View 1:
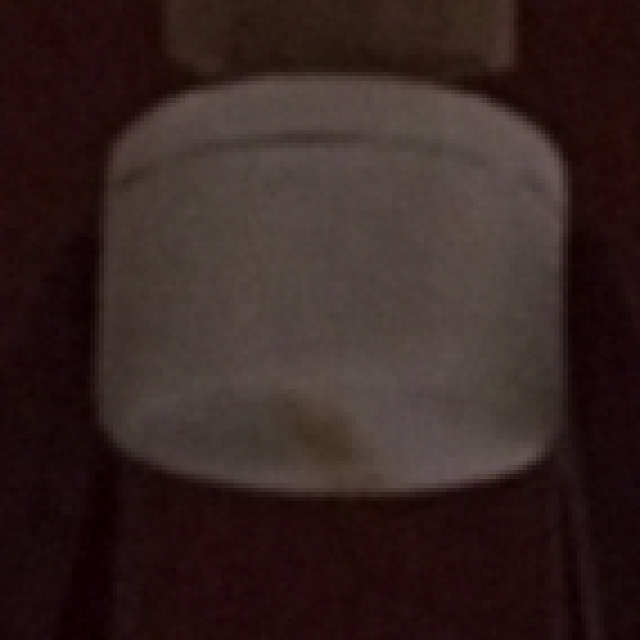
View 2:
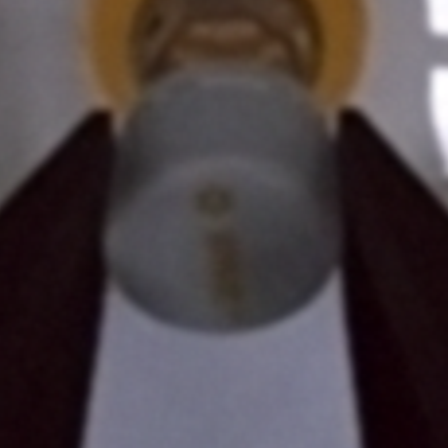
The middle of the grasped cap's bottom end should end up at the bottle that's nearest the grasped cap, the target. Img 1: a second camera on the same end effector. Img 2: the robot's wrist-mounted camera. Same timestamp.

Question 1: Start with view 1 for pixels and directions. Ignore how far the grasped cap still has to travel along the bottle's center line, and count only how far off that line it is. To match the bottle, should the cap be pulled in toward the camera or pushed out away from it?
Pushed out

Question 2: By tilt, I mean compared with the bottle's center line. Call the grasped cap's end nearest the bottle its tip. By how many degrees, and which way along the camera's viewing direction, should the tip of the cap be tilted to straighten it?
22° toward the camera

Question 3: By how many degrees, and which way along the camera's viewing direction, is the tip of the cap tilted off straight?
22° away from the camera
